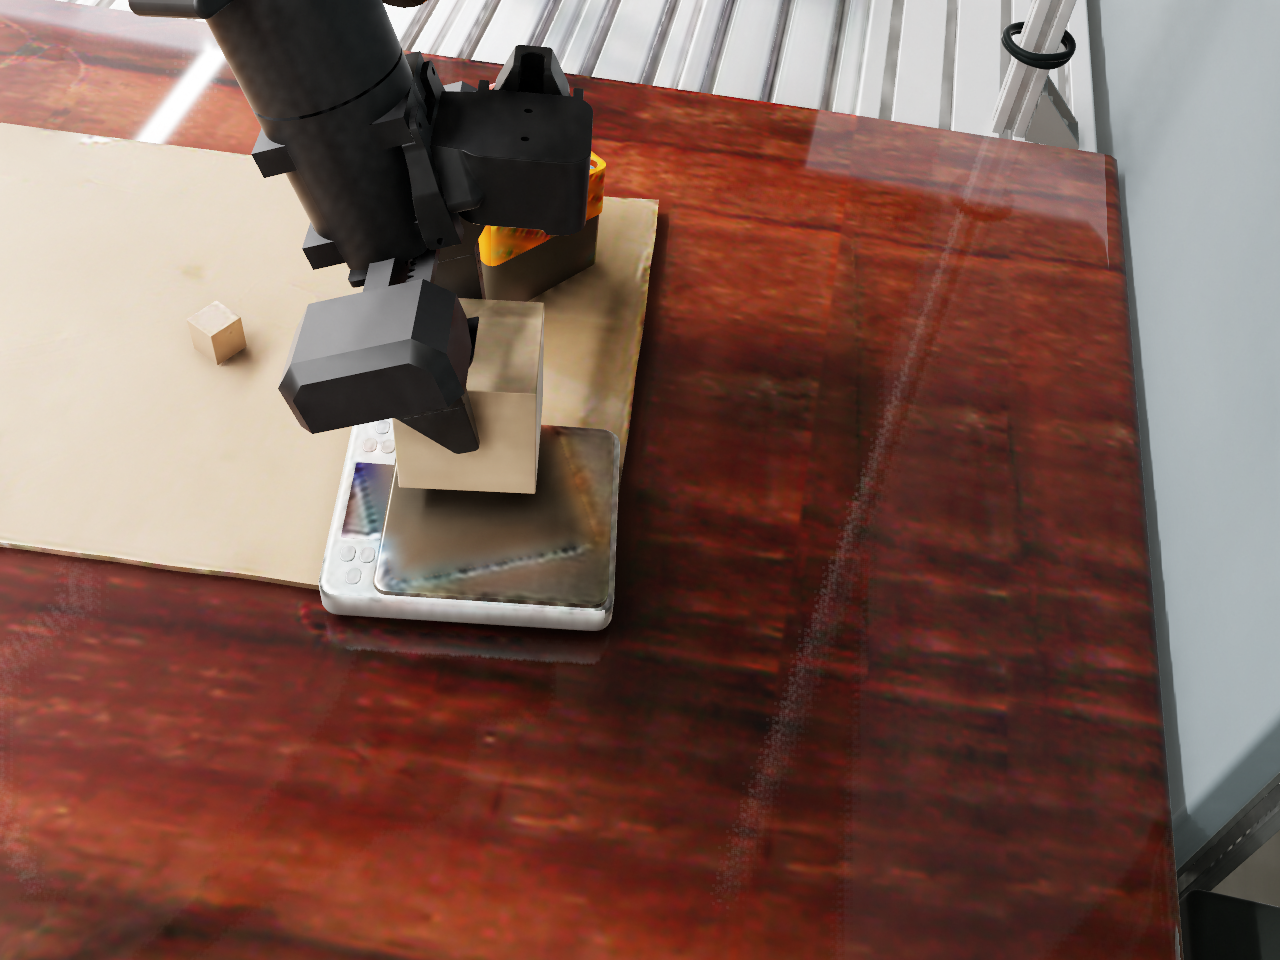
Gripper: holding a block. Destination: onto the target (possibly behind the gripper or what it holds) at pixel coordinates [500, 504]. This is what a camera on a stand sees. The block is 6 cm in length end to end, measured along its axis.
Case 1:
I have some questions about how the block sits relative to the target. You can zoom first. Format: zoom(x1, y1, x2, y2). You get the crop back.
zoom(200, 190, 740, 730)
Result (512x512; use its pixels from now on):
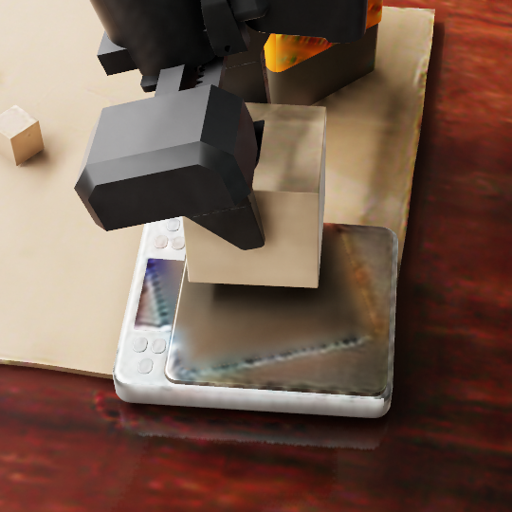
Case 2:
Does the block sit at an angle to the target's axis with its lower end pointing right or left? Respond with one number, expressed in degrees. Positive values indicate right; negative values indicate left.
1
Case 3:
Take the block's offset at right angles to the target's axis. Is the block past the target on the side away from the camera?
Yes
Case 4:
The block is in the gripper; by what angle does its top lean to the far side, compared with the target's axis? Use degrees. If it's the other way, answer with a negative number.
4
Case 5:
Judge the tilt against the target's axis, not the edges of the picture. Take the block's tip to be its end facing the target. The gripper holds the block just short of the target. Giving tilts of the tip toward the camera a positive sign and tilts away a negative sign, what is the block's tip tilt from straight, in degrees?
+4°
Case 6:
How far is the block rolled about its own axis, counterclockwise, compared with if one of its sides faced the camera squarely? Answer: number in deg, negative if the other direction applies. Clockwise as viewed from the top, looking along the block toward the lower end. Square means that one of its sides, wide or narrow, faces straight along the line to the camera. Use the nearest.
-7
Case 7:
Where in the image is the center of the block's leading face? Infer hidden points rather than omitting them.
(259, 240)
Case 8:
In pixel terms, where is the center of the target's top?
(284, 297)
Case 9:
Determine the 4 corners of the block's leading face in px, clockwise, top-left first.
(204, 195), (325, 201), (318, 288), (188, 282)
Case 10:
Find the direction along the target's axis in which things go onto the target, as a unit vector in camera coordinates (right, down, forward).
[-0.09, 0.63, 0.77]
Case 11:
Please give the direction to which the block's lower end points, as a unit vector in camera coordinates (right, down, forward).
[-0.07, 0.69, 0.72]
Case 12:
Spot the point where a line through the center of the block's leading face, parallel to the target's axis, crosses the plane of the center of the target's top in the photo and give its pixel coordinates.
(259, 254)
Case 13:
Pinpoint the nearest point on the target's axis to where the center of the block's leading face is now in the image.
(284, 284)
